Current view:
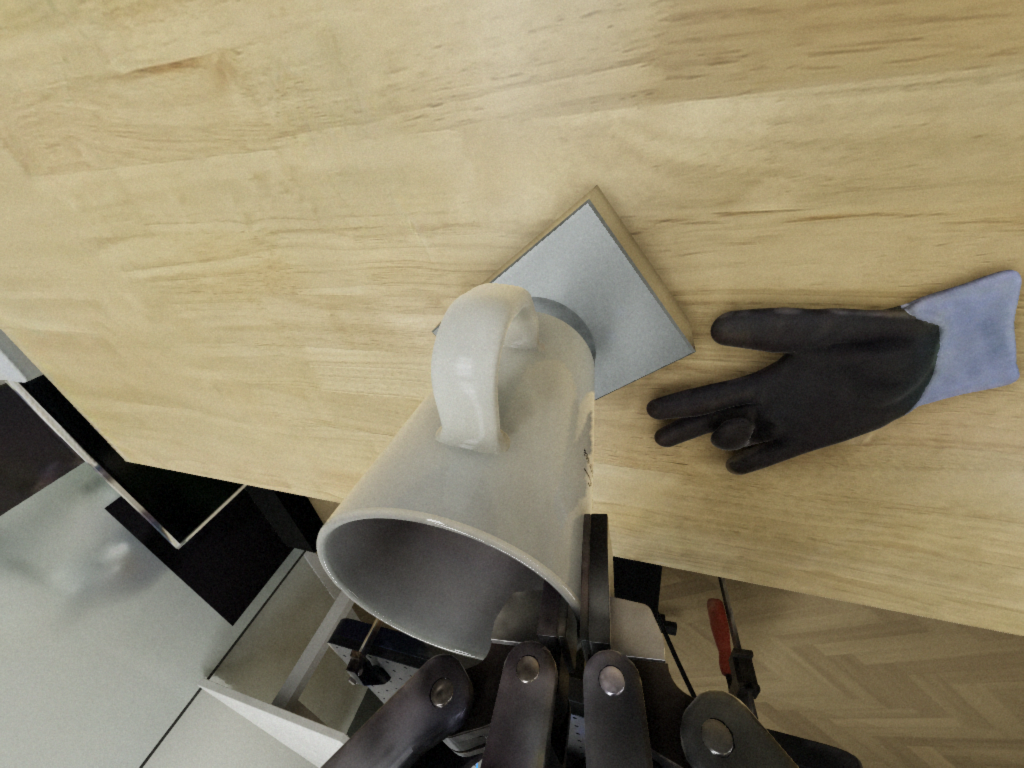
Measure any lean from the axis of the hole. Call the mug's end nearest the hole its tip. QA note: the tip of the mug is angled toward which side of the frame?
Left

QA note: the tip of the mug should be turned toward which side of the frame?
Right

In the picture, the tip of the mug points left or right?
left

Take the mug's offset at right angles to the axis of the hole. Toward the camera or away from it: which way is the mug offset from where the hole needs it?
Toward

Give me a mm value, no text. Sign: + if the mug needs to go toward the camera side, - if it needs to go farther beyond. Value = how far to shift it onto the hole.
-9
